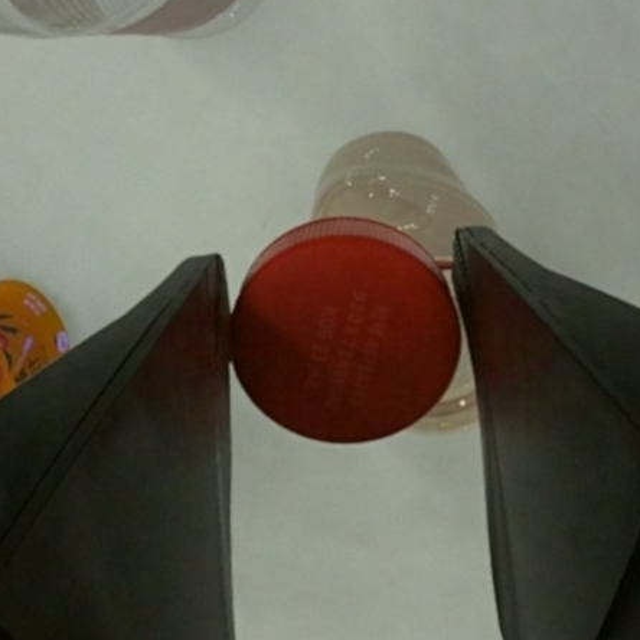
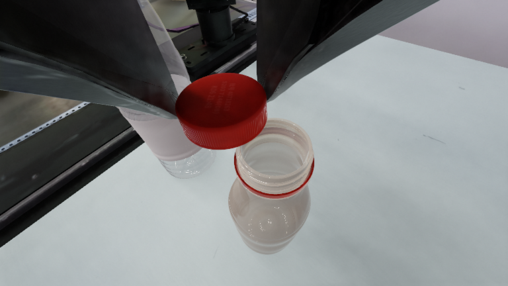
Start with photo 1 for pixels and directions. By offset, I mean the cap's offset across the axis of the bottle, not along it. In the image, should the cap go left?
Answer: No
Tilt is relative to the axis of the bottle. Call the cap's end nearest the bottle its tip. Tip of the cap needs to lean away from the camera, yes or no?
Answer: No
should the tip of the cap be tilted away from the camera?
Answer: no
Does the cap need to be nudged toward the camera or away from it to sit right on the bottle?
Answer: Away from it
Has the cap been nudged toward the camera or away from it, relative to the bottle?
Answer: Toward it
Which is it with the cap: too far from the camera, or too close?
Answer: Too close to the camera, 19 mm.
